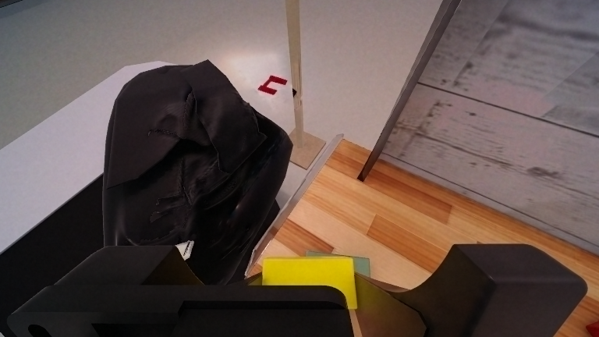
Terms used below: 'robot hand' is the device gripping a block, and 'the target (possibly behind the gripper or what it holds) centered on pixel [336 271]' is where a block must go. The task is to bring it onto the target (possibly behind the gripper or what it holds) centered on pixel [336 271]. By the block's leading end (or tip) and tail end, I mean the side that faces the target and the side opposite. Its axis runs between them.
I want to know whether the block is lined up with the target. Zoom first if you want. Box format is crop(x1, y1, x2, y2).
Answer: crop(220, 107, 450, 337)
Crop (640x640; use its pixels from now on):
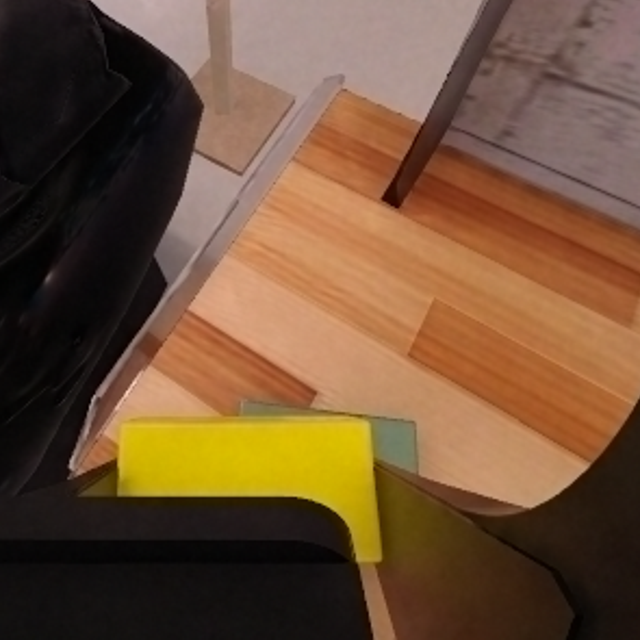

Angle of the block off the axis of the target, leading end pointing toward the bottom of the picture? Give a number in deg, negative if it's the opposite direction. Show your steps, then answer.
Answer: Leading end at (244, 472)
20 mm back along its center line: (245, 483)
If it were straight, that would be at (242, 468)
The difference has a component of 15.9 px toward the bottom of the picture
At about 4.66 px/mm, that's 15.9 / 4.66 = 3.4 mm
Its tail end leans asin(3.4 / 20) = 10° that way, so its leading end points toward the top of the picture
=> -10

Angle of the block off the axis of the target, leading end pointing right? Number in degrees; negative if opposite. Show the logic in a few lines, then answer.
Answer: Leading end at (244, 472)
20 mm back along its center line: (245, 483)
If it were straight, that would be at (242, 468)
The difference has a component of 1.9 px right
At about 4.1 px/mm, that's 1.9 / 4.1 = 0.5 mm
Its tail end leans asin(0.5 / 20) = 1° that way, so its leading end points left
=> -1

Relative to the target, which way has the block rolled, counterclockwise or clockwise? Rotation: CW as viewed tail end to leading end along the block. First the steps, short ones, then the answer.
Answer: Across its leading end, its midline runs from (135, 473) to (353, 472)
Matched to the target, that would run from (136, 458) to (353, 487)
So it's rolled about 7° counterclockwise
=> Counterclockwise

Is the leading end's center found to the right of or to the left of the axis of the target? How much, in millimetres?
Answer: 26.5 mm left

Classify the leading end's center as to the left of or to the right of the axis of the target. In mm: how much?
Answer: 26.5 mm left

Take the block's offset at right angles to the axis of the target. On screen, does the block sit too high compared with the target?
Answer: No
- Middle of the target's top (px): (325, 457)
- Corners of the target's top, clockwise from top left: (238, 398), (417, 420), (422, 524), (228, 496)
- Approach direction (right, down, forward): [0.05, 0.52, 0.85]
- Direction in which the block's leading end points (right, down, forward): [0.02, 0.37, 0.93]
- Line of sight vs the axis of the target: 8°
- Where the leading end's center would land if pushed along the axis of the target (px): (245, 479)
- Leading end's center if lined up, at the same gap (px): (338, 447)
